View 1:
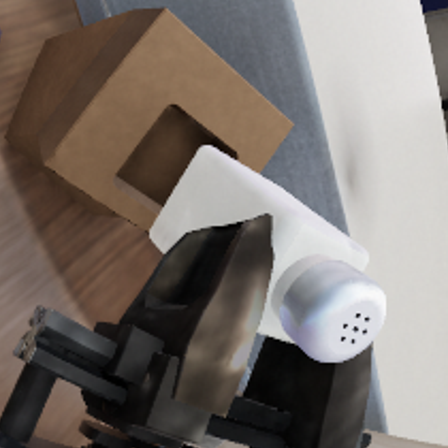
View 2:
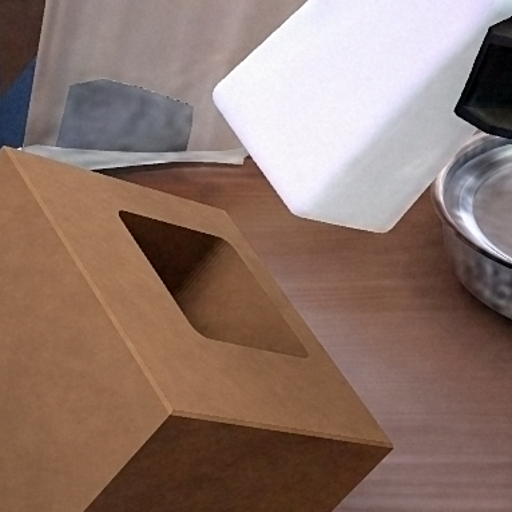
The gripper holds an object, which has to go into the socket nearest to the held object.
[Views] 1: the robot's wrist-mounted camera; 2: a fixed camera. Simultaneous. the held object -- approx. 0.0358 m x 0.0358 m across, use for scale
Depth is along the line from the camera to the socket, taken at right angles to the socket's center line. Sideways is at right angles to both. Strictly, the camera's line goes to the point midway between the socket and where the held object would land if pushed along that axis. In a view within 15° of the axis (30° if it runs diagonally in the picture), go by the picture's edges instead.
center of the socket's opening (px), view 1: [178, 169]
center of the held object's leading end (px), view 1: [215, 211]
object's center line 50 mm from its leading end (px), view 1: [292, 277]
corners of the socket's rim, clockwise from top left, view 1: [171, 100], [241, 155], [185, 231], [109, 182]
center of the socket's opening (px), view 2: [214, 284]
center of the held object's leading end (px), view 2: [295, 168]
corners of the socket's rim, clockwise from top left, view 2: [113, 207], [228, 239], [314, 360], [198, 336]
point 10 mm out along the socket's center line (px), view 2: [243, 250]
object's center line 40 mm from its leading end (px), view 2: [430, 27]
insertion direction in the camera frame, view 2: [-0.58, 0.71, 0.41]
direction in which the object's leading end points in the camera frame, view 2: [-0.61, 0.66, 0.44]
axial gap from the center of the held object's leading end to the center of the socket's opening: 28.9 mm
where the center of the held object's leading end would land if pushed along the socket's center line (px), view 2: [210, 267]
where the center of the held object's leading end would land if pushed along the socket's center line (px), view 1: [185, 183]
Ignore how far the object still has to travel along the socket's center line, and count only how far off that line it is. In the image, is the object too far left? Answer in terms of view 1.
No
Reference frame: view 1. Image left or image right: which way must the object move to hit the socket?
Image left
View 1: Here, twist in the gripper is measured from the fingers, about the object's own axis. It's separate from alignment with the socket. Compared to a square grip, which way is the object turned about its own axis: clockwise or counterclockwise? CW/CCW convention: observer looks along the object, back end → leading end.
counterclockwise
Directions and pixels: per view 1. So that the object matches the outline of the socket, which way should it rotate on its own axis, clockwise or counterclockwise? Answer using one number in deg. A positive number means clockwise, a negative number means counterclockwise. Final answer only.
6
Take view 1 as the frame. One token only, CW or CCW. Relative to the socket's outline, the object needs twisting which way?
CW
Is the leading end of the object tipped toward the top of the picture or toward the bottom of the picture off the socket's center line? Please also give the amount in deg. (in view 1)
down, 2°
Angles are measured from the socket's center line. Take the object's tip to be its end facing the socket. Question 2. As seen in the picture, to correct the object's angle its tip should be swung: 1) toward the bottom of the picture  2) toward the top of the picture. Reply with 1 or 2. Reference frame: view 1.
2
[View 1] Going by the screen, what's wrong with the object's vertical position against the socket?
It's low
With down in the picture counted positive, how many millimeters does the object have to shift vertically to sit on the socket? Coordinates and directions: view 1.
-6.2 mm
